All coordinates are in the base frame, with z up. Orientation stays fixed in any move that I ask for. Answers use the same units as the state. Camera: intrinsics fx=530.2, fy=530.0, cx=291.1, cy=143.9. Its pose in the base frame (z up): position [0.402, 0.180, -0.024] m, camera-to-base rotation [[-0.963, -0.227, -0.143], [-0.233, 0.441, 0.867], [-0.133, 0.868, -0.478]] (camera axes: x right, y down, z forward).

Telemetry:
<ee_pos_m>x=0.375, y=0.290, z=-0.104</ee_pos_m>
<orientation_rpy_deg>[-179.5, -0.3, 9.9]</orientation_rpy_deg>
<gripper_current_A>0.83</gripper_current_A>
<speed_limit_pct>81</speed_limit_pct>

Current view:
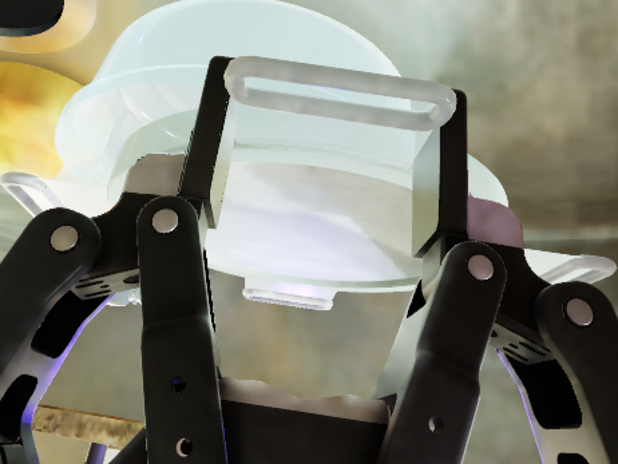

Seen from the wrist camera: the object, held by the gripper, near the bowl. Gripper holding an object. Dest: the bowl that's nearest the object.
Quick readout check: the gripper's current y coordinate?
0.290

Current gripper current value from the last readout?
0.83 A

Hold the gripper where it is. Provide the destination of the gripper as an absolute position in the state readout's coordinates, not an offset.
x=0.375, y=0.290, z=-0.104
